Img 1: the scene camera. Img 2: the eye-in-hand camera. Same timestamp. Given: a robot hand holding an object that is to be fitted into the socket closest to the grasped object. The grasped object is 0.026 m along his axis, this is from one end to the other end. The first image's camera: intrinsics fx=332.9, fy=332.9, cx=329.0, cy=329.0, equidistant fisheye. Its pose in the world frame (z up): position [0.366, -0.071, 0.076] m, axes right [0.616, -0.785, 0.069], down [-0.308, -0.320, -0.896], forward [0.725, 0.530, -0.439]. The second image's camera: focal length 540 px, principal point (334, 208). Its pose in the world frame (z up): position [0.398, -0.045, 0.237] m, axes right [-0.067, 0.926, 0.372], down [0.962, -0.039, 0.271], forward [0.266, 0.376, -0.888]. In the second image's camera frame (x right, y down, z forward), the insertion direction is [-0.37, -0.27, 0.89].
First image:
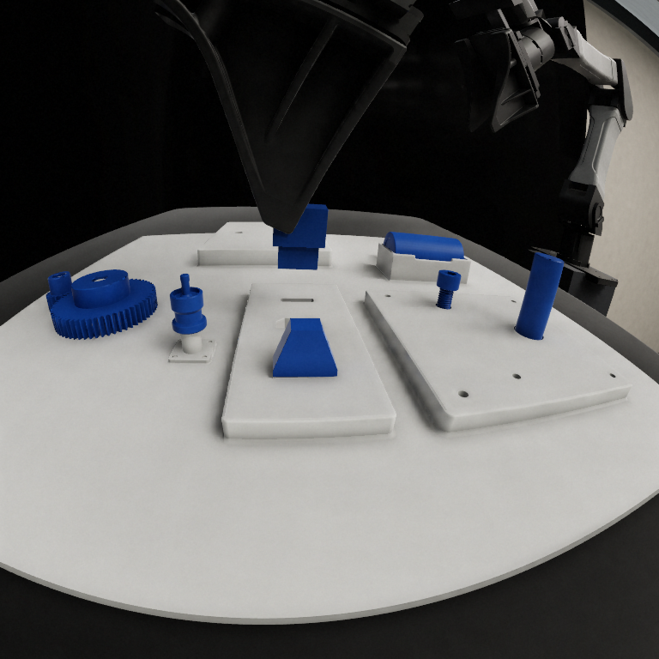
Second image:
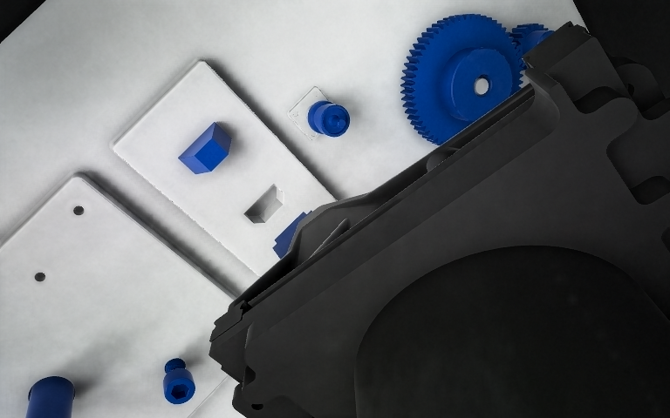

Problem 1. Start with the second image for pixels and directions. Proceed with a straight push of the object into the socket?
No. Tilt the object's back end 3.2 deg right and 2.9 deg toward the bottom of the picture, pivoting on its leading end. Move the object 5.6 mm left and 5.3 mm toward the top of the picture. Then slide it straight in.
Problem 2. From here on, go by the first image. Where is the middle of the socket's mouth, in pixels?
(297, 322)
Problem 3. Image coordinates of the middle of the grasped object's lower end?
(297, 266)
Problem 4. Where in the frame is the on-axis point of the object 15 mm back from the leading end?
(299, 232)
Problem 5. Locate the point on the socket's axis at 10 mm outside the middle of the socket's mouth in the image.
(298, 301)
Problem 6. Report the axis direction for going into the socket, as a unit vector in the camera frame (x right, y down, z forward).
[-0.07, 0.90, 0.44]
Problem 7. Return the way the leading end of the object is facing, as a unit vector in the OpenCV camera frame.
[-0.09, 0.86, 0.50]
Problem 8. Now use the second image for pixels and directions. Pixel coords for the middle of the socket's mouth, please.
(266, 206)
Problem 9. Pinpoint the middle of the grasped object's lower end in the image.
(295, 232)
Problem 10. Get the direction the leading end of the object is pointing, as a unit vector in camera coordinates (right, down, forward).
[-0.32, -0.23, 0.92]
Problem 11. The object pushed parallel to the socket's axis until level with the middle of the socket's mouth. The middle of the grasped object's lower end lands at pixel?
(279, 216)
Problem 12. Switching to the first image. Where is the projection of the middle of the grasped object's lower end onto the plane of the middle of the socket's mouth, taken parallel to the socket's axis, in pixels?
(295, 315)
